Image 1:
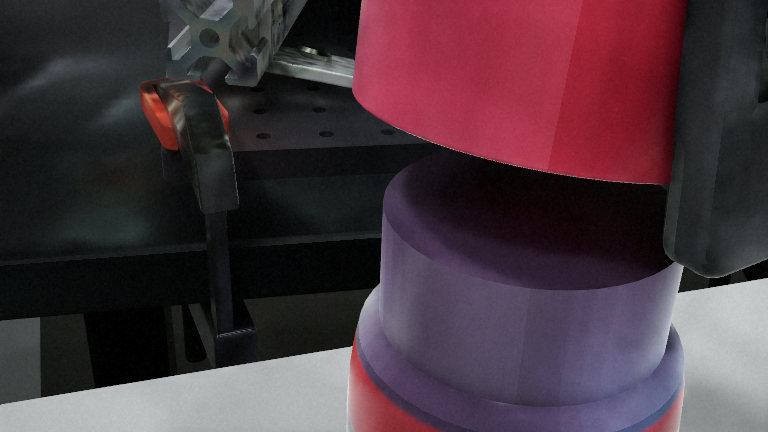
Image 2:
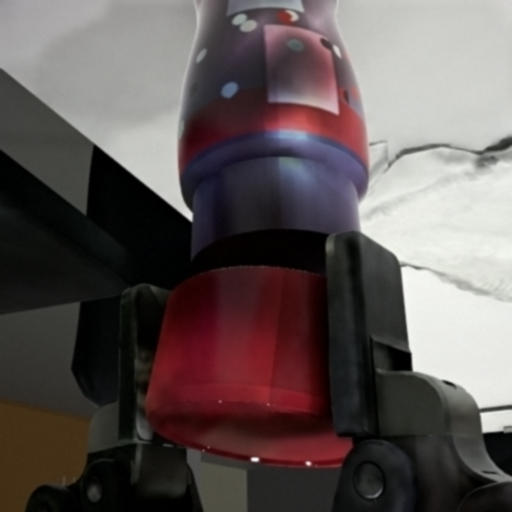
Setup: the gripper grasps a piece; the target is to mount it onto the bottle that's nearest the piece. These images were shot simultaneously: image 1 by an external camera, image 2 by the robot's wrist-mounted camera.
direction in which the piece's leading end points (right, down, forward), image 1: [-0.13, 0.92, 0.36]
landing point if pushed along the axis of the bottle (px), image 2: (273, 270)
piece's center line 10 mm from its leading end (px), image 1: (560, 41)
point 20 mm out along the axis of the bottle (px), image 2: (281, 350)
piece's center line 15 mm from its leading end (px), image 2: (267, 383)
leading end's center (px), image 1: (545, 116)
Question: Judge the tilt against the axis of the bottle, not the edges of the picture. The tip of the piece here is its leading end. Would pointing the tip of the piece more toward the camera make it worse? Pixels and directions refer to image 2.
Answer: No
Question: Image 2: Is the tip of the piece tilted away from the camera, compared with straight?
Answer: Yes
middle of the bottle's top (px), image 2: (277, 270)
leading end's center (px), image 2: (275, 321)
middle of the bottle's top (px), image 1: (534, 205)
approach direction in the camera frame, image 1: [-0.03, 0.87, 0.50]
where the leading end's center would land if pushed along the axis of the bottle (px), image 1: (534, 201)
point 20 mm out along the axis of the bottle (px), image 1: (552, 68)
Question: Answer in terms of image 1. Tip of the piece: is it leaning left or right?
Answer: Left.
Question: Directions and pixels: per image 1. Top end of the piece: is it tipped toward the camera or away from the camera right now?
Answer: away
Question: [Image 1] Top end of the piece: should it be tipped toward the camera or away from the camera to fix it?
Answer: toward
